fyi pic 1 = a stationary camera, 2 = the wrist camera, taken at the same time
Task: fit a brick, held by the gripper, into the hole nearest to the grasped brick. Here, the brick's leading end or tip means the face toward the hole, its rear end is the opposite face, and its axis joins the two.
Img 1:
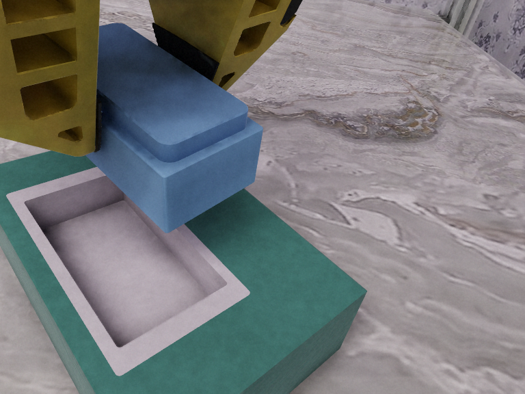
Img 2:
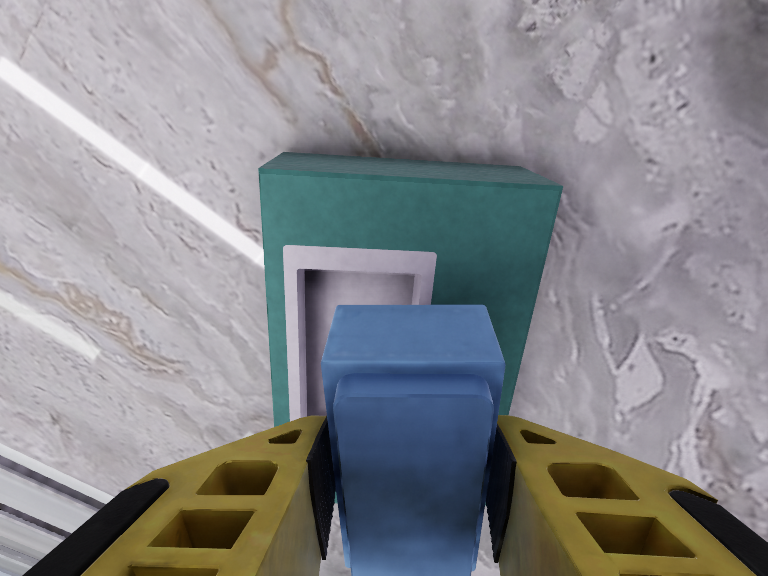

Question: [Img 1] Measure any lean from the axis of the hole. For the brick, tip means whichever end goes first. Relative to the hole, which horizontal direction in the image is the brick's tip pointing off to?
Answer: Right

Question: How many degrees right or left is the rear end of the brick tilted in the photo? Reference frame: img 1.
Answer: 1.8° left.

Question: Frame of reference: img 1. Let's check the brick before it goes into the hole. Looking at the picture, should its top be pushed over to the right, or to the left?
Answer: Right

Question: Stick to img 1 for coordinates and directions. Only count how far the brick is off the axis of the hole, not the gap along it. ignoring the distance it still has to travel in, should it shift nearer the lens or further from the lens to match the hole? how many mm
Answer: nearer the lens, 12.0 mm

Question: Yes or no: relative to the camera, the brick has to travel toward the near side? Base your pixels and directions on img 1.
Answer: Yes

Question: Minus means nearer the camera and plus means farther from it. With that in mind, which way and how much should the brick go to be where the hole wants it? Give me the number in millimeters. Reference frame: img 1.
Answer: -12.0 mm

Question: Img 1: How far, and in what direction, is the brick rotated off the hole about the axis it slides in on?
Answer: 4.9 degrees counterclockwise

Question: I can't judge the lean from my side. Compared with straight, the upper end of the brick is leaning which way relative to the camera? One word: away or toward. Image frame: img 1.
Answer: toward

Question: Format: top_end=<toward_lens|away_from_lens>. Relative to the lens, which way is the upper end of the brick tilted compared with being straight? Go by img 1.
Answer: top_end=toward_lens

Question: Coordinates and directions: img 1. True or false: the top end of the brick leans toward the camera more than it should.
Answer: True

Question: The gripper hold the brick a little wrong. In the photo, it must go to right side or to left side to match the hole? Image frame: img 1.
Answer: Left side

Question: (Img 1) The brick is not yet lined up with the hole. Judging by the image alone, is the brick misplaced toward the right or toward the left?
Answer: Toward the right
